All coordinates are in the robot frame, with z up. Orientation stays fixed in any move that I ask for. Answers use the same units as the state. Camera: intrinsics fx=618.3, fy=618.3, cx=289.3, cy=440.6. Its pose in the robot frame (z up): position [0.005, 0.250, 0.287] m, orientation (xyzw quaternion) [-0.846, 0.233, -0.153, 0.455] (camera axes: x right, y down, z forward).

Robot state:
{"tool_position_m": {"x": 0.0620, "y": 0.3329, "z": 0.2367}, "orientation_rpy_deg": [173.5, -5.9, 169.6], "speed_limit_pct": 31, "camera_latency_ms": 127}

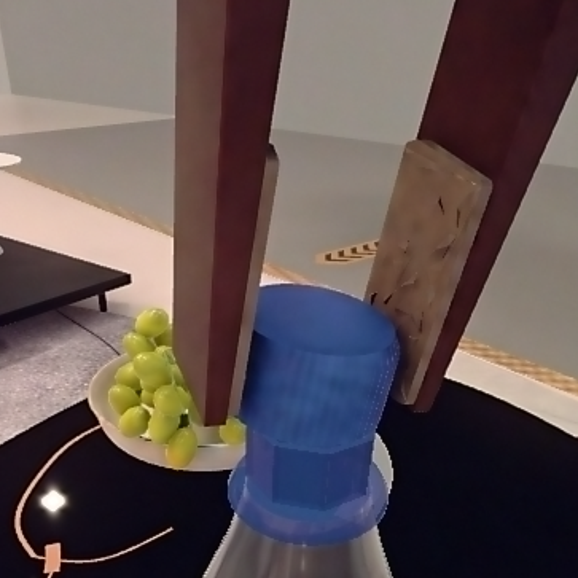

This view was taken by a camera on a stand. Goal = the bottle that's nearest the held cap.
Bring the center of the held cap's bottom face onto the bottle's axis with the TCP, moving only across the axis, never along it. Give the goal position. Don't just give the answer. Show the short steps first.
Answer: Now at {"x": 0.0620, "y": 0.3329, "z": 0.2367}
Move by {"x": 0.0017, "y": -0.0023, "z": 0.0000}
x: 0.0620 + 0.0017 = 0.0637
y: 0.3329 - 0.0023 = 0.3306
z: 0.2367 + 0.0000 = 0.2367
Answer: {"x": 0.0637, "y": 0.3306, "z": 0.2367}

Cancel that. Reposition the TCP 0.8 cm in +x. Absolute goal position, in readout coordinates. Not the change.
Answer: {"x": 0.0700, "y": 0.3329, "z": 0.2367}
